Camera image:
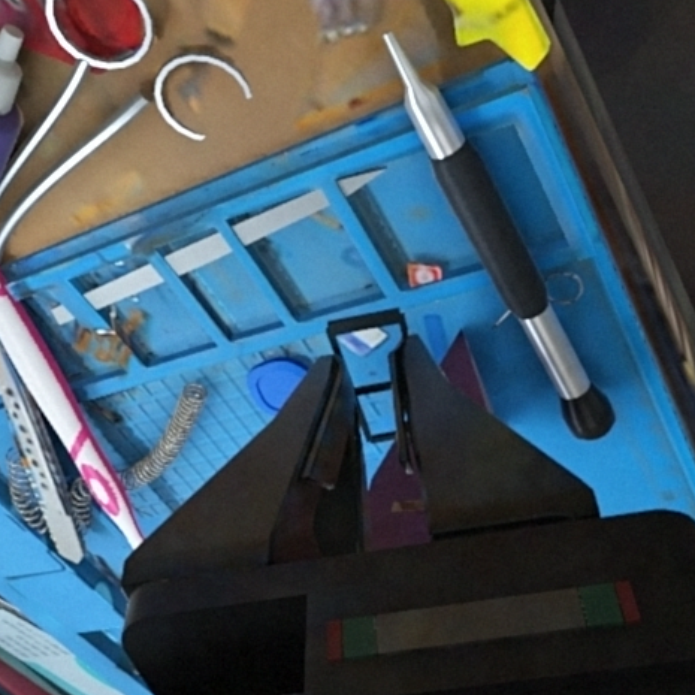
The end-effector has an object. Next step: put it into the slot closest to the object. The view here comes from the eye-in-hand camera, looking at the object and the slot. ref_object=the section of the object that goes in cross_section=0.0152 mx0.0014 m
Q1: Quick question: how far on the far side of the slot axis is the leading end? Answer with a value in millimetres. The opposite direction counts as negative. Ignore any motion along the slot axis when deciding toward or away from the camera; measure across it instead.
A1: -5

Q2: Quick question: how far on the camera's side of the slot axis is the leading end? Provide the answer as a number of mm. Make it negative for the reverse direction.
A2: 5

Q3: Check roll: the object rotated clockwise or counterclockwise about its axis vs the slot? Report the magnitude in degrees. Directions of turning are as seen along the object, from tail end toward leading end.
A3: Counterclockwise, 12.3°

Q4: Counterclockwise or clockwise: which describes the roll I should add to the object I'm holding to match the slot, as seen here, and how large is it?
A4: Clockwise, 12.3°.

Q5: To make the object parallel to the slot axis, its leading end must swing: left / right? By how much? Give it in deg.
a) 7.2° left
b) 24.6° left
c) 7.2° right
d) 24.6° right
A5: c

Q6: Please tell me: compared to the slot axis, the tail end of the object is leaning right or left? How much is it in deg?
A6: Right, 7.2°
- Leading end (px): (398, 437)
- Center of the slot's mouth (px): (429, 504)
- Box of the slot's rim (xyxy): [396, 497, 463, 510]
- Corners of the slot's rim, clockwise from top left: (398, 502), (463, 497), (462, 506), (396, 510)
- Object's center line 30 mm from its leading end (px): (367, 327)
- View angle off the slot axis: 43.9°
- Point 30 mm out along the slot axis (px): (388, 417)
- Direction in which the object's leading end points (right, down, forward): [0.25, 0.76, 0.59]
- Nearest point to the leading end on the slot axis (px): (391, 425)
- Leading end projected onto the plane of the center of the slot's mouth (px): (436, 516)
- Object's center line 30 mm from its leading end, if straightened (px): (349, 333)
